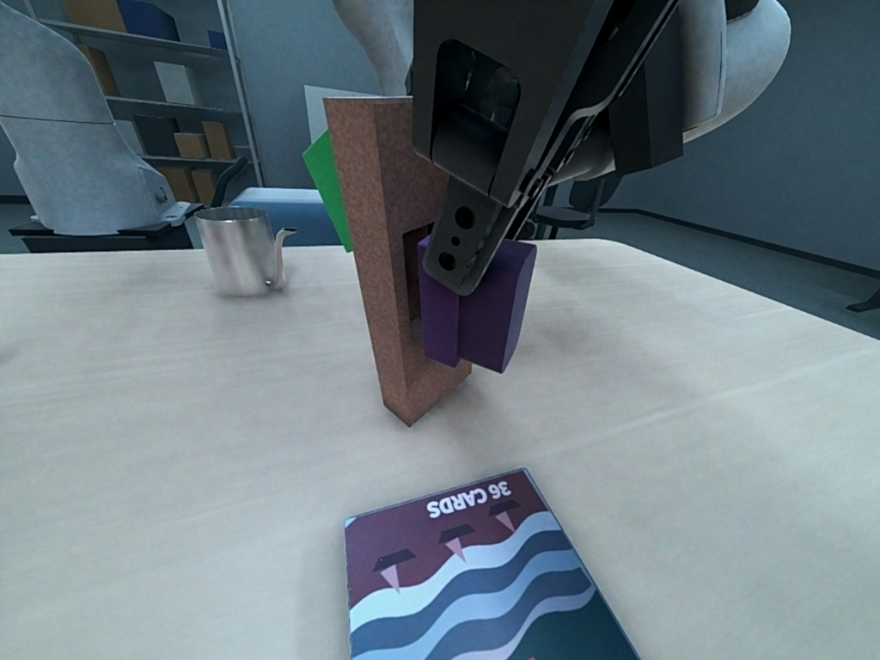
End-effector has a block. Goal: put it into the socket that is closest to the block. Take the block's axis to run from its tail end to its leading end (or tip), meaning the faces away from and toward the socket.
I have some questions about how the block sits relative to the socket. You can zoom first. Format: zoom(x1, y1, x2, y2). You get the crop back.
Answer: zoom(270, 130, 560, 420)
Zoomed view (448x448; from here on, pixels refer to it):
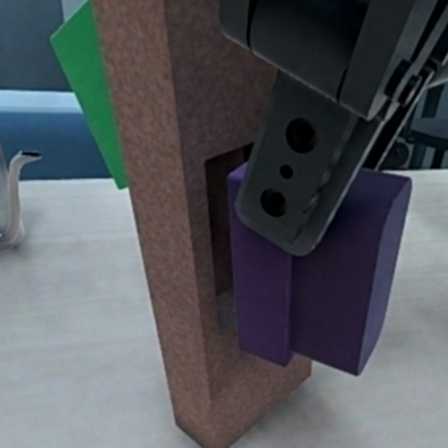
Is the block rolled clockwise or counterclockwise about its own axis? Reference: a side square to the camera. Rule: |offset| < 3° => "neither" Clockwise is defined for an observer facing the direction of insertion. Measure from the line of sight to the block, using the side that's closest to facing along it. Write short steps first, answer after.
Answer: Across its leading end, its midline runs from [257, 154] to [260, 323]
Square to the camera, that would run from [286, 153] to [233, 342]
So it's rolled about 36° counterclockwise
So: counterclockwise
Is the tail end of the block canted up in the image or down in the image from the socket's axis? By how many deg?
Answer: 9° up
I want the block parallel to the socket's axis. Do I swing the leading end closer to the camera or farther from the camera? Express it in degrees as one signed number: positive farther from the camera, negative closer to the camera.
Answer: 11
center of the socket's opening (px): [249, 240]
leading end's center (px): [259, 250]
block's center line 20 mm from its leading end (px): [317, 266]
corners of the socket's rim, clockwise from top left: [203, 160], [284, 130], [280, 295], [219, 337]
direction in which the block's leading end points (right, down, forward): [-0.88, -0.30, 0.38]
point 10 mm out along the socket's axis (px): [272, 251]
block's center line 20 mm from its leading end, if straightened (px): [308, 274]
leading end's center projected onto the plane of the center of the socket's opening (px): [244, 243]
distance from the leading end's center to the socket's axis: 2.3 mm
